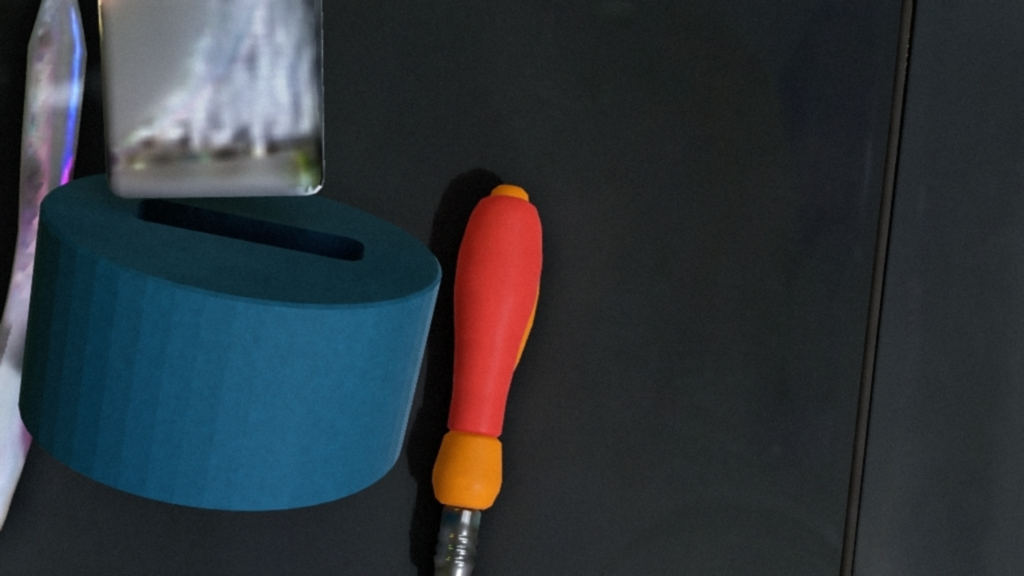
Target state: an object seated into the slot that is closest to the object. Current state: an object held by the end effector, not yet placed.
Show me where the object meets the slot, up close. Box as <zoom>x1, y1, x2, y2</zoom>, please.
<zoom>0, 0, 550, 550</zoom>
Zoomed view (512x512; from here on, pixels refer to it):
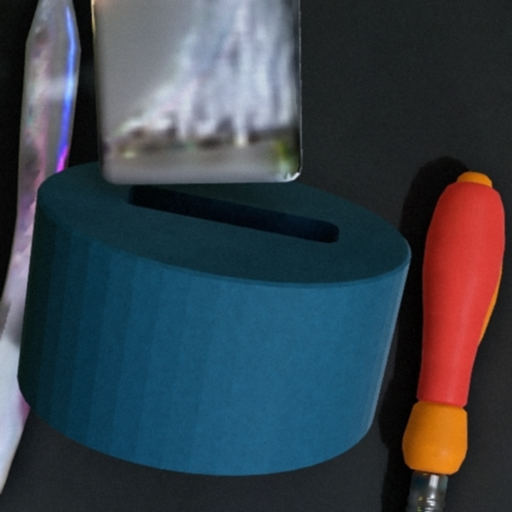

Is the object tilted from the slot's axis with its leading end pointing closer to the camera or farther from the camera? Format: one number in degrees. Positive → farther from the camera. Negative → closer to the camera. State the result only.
-16.0

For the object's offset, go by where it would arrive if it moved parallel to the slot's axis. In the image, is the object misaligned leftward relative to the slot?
Yes

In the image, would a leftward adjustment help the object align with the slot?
No

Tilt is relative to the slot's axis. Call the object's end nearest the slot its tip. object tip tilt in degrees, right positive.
10.9

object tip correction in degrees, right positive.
-10.9

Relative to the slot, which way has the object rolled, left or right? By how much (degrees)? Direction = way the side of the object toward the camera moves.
Right, 1.3°

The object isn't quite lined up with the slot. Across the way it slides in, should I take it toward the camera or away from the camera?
toward
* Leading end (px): [203, 183]
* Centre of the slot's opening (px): [234, 213]
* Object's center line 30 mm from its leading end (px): [198, 25]
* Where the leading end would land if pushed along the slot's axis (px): [199, 204]
